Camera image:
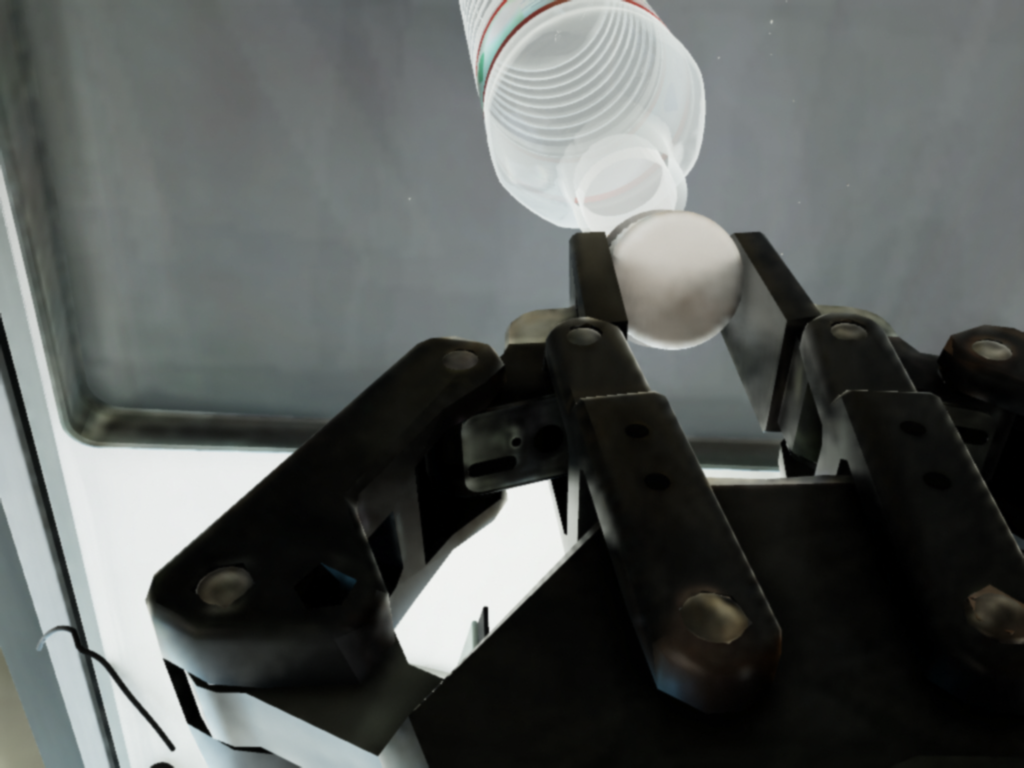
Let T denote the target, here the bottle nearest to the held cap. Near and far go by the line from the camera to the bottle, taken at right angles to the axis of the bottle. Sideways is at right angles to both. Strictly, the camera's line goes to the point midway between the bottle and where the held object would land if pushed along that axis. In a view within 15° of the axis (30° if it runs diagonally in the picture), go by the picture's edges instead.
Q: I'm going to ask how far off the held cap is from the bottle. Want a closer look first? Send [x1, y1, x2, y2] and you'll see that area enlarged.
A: [470, 110, 810, 450]
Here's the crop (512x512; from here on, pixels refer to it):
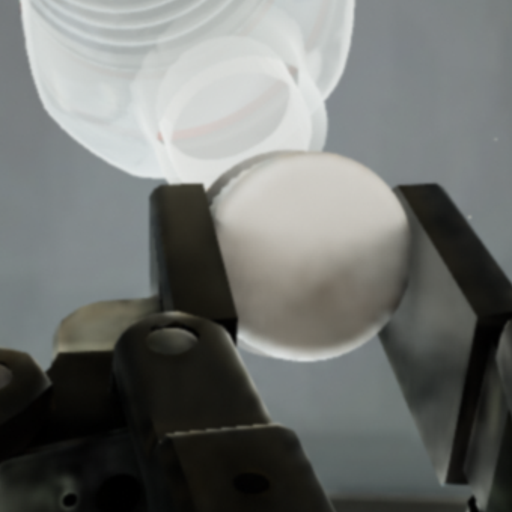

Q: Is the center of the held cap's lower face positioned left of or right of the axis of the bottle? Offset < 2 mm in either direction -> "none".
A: none

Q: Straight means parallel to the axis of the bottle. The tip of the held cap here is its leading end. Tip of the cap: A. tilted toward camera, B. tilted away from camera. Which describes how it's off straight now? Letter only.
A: B
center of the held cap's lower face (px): (285, 254)
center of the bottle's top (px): (240, 140)
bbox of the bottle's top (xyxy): [168, 72, 312, 203]
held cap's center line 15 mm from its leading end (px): (308, 257)
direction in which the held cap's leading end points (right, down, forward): [-0.02, -0.14, 0.99]

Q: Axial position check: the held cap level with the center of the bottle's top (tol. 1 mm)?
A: no
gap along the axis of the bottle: 33 mm
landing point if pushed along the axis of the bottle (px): (236, 138)
